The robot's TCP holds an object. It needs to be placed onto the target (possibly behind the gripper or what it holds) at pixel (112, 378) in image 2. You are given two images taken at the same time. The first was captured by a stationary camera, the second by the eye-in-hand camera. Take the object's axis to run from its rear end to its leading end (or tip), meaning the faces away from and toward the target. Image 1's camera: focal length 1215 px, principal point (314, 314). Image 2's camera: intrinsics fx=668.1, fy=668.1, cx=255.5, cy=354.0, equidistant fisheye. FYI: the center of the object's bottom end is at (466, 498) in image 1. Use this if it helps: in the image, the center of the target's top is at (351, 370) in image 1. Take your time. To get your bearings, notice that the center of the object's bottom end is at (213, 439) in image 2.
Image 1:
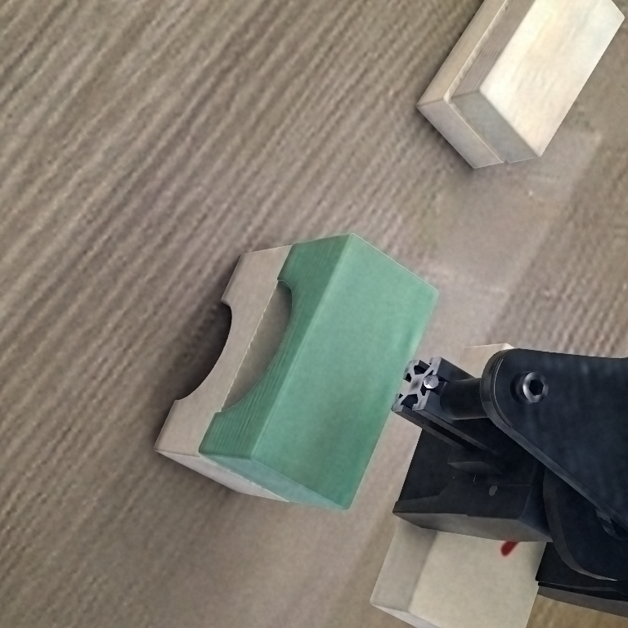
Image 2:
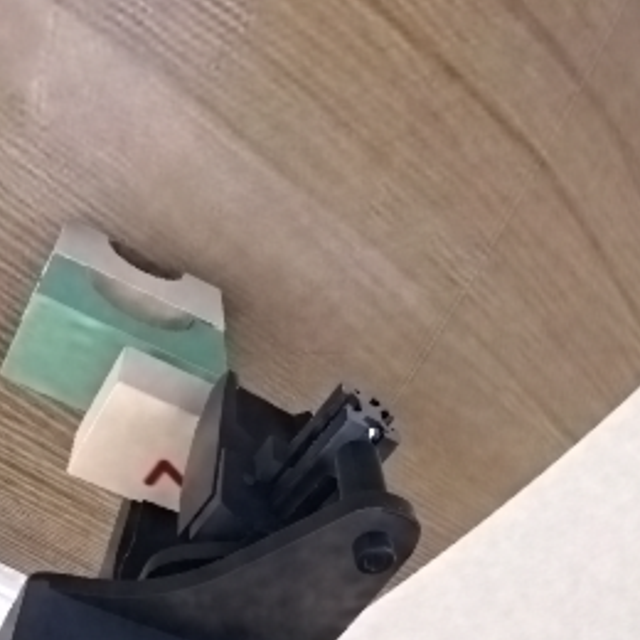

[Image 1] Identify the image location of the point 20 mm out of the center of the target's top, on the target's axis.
(399, 371)
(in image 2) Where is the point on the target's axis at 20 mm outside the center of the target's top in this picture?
(106, 421)
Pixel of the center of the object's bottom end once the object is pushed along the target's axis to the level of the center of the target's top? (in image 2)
(207, 360)
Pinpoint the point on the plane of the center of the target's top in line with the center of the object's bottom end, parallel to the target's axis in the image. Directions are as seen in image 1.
(375, 483)
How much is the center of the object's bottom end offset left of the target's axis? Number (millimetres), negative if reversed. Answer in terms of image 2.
-27.3
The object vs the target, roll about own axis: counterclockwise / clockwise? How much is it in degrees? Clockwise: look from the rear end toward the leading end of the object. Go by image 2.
Counterclockwise, 0.4 degrees
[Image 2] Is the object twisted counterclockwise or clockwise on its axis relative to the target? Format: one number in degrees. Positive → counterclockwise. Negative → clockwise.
0.4
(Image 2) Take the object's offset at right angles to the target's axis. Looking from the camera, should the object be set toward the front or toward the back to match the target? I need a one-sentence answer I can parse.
It should be set toward the back.
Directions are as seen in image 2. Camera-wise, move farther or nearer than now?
Farther
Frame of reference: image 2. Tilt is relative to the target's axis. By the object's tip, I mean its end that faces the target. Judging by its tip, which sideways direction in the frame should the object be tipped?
Left
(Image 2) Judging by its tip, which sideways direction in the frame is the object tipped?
Right
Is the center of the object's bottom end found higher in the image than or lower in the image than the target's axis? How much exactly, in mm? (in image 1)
Lower, 26.6 mm
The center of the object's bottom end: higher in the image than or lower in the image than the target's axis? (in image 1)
Lower
